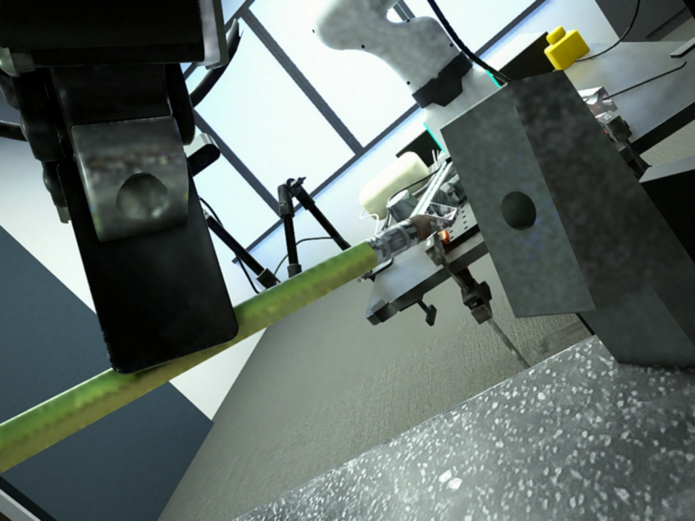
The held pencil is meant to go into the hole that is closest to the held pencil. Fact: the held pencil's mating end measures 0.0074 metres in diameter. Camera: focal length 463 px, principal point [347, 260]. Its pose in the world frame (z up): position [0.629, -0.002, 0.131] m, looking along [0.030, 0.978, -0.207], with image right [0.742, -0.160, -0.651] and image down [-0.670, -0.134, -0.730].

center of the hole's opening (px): [518, 211]
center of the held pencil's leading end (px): [423, 225]
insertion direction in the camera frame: [0.81, -0.33, 0.48]
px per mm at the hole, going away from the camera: 2.7
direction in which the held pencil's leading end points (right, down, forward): [0.78, -0.40, 0.48]
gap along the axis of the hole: 34.5 mm
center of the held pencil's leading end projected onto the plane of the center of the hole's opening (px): [507, 191]
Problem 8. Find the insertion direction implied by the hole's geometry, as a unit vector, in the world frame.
[0.84, 0.39, -0.38]
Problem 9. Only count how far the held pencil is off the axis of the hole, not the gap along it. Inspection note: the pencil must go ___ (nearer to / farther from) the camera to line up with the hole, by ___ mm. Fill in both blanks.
Nearer to, 0.7 mm
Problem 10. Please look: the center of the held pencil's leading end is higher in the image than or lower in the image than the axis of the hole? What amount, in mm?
6.8 mm higher
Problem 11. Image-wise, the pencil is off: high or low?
High
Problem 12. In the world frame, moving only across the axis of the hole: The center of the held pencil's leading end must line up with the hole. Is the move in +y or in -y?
-y
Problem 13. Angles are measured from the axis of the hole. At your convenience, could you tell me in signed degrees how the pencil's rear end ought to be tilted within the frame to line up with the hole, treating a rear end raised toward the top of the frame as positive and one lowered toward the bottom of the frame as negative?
+4°
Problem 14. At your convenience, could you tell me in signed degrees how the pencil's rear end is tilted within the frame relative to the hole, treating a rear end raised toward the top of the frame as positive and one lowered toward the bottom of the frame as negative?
-4°
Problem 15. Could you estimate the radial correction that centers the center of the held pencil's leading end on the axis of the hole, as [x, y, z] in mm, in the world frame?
[-1.9, -2.0, -6.2]
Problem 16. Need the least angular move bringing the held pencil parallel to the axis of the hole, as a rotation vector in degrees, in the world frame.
[-2, 4, 0]
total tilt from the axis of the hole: 4 degrees
